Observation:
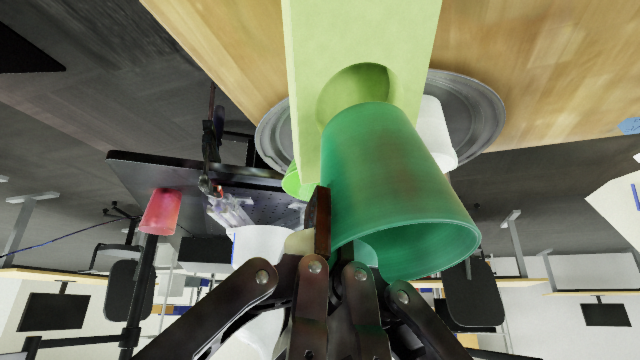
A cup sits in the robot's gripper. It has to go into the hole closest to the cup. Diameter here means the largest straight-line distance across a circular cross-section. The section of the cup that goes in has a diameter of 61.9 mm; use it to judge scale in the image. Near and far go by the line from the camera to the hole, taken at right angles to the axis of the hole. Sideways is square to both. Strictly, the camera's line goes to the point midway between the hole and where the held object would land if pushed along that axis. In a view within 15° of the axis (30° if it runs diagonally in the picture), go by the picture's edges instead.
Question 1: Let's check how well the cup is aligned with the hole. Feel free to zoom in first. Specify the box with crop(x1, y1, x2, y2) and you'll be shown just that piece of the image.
crop(210, 20, 500, 310)
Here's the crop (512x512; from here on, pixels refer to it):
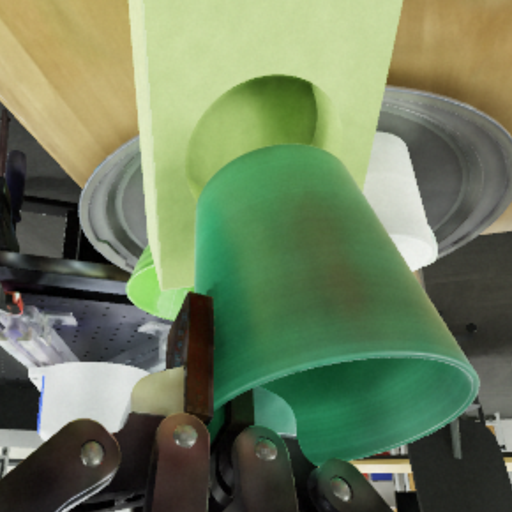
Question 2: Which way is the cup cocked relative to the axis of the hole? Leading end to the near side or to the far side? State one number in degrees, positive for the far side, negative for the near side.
-9
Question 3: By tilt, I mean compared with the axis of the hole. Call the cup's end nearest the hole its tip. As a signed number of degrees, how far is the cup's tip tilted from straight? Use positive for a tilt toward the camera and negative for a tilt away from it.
+9°
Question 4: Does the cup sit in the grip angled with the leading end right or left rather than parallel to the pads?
left
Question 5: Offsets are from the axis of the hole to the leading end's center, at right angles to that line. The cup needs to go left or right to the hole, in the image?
Right
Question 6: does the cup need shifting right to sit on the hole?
yes
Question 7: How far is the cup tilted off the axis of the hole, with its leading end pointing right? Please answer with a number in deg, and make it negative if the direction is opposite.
12
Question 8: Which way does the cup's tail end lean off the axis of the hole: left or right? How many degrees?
12° left
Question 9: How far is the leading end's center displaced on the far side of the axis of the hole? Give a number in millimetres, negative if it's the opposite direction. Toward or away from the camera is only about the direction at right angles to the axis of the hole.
3
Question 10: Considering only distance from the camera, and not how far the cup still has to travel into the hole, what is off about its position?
It is too far from the camera
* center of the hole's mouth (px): (265, 157)
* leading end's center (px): (272, 203)
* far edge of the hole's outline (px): (299, 211)
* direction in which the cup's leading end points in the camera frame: [-0.11, -0.80, 0.59]
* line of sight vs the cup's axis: 47°
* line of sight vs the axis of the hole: 32°
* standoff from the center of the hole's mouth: 23 mm
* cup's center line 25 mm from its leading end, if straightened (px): (296, 242)
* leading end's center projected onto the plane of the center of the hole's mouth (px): (254, 173)
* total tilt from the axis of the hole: 15°
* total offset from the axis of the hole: 7 mm
